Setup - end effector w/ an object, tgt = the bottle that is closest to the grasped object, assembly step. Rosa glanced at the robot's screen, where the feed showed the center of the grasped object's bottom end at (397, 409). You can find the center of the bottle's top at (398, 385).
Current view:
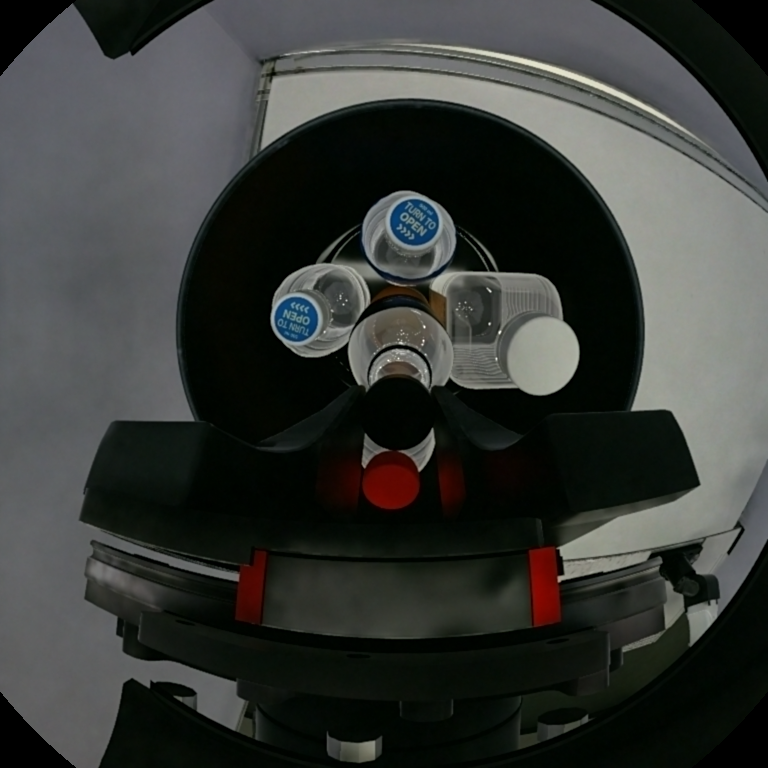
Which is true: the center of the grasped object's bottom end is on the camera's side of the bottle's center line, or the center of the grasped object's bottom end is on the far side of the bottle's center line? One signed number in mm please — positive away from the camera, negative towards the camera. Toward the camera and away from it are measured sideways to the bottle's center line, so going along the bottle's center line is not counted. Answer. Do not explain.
7.5
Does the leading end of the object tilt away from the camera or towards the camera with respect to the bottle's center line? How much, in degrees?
Away, 10 degrees
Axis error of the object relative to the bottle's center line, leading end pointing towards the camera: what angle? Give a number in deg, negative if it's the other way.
-10
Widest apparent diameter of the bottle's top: 57 px
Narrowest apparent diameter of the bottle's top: 53 px
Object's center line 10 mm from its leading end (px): (397, 414)
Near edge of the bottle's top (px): (400, 357)
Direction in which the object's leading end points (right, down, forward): [0.06, -0.15, 0.99]
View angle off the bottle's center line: 18 degrees
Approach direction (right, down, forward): [0.06, -0.31, 0.95]
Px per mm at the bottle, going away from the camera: 2.2
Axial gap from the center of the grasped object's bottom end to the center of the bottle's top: 9.5 mm
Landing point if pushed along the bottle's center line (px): (398, 401)
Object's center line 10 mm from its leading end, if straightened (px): (397, 418)
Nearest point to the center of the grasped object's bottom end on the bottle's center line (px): (398, 392)
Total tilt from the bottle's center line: 10 degrees
